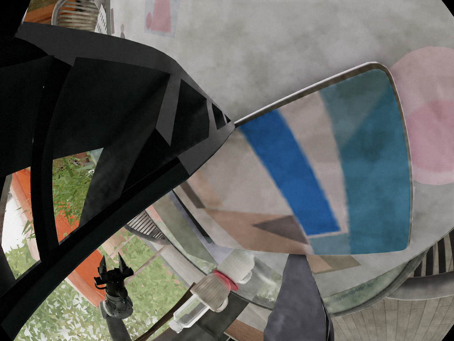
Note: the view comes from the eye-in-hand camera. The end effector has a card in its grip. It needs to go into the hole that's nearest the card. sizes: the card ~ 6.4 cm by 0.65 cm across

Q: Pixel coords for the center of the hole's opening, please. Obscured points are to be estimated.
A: [186, 203]
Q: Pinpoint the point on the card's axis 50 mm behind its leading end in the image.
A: [256, 201]
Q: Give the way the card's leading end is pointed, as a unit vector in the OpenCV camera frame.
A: [-0.67, 0.20, 0.72]
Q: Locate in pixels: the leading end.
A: [191, 207]
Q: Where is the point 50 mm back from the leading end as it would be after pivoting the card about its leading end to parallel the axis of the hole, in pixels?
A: [247, 201]
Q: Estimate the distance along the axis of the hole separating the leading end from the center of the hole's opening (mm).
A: 7 mm
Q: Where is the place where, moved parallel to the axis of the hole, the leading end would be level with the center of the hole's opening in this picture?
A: [186, 208]
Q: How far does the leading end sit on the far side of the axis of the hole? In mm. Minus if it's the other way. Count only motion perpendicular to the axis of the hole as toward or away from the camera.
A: 0
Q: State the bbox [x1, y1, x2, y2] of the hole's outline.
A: [154, 157, 216, 244]
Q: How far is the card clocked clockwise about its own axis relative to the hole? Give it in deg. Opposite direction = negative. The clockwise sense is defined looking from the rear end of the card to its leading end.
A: -6
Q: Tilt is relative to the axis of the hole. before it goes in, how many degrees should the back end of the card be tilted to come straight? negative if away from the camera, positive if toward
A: +6°
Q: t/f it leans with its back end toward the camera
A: false
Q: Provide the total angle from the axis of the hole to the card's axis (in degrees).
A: 6°
